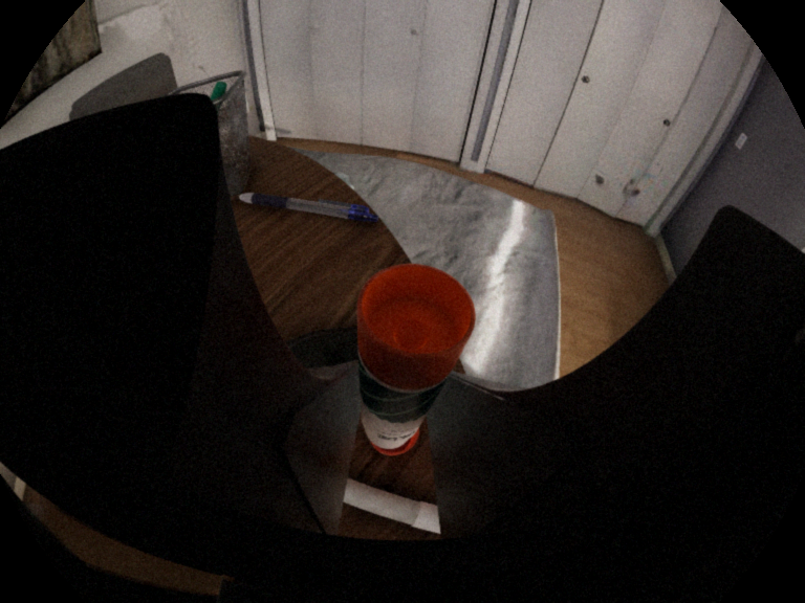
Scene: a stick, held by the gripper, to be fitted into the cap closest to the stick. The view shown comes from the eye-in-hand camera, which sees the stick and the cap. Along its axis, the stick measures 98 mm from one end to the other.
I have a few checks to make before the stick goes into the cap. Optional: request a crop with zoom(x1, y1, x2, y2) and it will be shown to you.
zoom(310, 350, 440, 480)
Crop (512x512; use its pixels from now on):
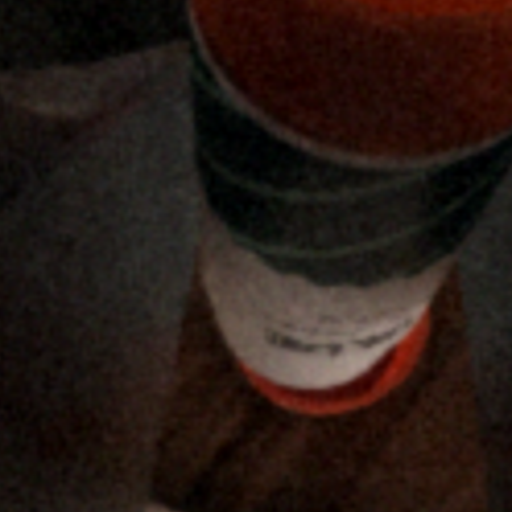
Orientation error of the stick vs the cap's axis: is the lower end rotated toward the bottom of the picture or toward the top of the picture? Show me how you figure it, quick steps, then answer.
Lower end at (307, 300)
50 mm back along its center line: (344, 154)
If it were straight, that would be at (329, 229)
The difference has a component of 77.5 px toward the top of the picture
At about 10.9 px/mm, that's 77.5 / 10.9 = 7.1 mm
Its upper end leans asin(7.1 / 50) = 8° that way, so its lower end points toward the bottom of the picture
So: Down
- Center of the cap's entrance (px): (327, 311)
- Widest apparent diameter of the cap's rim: 188 px
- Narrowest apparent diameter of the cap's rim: 175 px
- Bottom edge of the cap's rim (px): (327, 402)
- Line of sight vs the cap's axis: 7 degrees
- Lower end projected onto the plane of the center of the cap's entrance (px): (306, 303)
